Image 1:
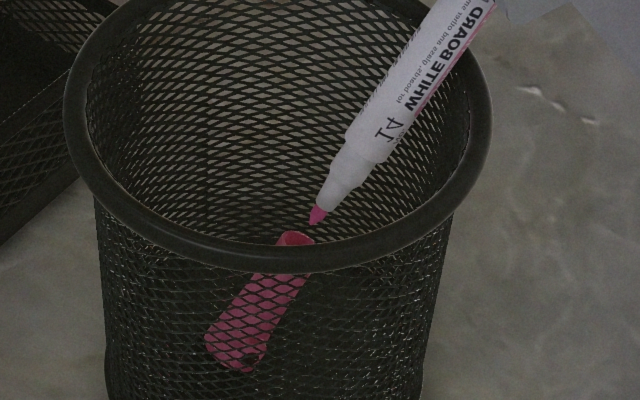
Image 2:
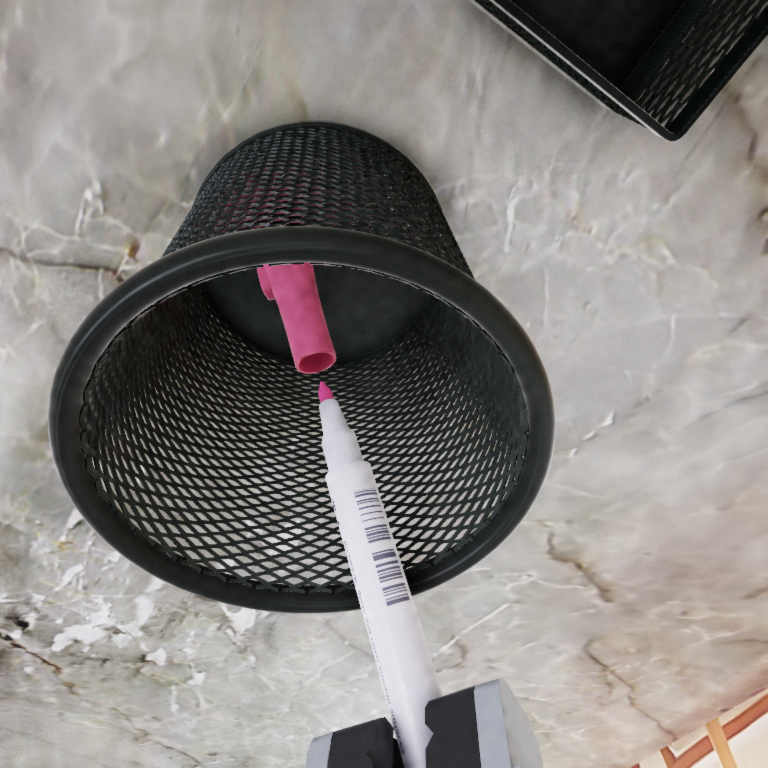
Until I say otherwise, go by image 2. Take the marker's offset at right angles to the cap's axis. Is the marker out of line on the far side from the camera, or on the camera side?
On the camera side, 1.6 mm.
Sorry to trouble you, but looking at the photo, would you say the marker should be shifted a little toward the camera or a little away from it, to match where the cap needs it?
away
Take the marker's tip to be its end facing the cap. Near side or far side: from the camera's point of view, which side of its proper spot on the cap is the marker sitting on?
Near side
